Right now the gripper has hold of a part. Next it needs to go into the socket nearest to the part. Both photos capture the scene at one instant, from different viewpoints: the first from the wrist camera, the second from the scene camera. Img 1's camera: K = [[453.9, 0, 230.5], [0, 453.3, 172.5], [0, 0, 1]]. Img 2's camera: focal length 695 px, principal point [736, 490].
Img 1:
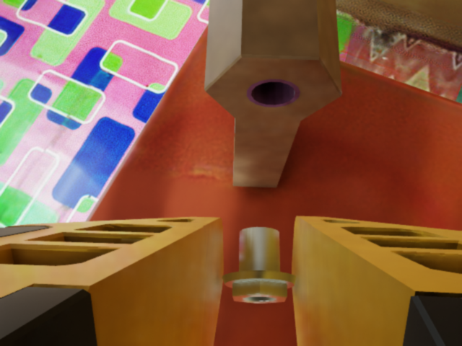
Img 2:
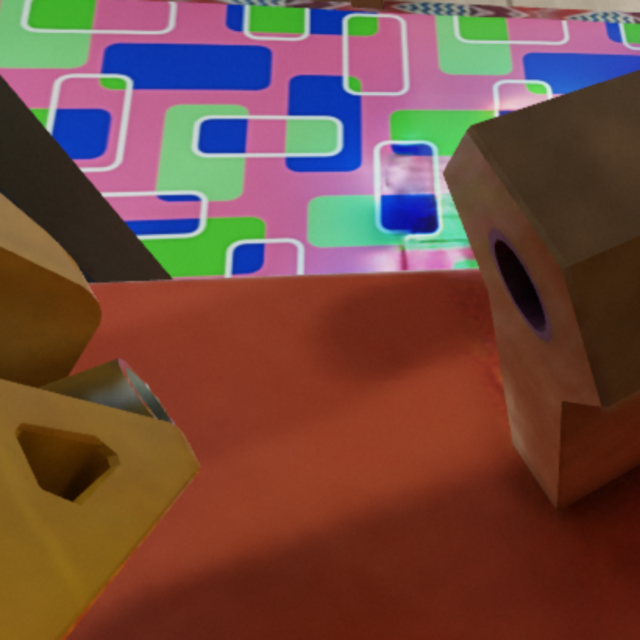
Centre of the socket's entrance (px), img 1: [273, 93]
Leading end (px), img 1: [259, 232]
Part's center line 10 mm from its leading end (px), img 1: [259, 283]
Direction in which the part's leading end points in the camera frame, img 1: [0.02, -0.92, 0.40]
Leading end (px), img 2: [151, 401]
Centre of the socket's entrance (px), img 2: [520, 287]
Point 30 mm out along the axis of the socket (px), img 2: [214, 420]
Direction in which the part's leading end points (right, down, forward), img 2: [0.77, -0.49, 0.40]
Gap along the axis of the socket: 33.0 mm
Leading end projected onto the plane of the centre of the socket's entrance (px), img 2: [503, 256]
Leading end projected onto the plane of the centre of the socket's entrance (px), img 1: [260, 90]
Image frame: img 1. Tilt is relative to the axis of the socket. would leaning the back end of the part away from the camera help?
yes
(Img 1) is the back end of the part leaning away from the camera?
no
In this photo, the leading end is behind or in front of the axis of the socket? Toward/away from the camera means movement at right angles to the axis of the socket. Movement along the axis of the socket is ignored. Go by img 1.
In front
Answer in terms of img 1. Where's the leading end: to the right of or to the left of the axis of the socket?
Left
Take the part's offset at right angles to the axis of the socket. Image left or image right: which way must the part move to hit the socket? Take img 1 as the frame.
Image right
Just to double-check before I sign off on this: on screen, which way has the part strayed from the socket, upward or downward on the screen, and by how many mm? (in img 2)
Upward, 3.3 mm
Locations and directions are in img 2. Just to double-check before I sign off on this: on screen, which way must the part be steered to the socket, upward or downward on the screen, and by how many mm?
Downward, 3.3 mm
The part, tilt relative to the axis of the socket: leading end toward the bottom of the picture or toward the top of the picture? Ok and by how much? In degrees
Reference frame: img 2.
Down, 1°
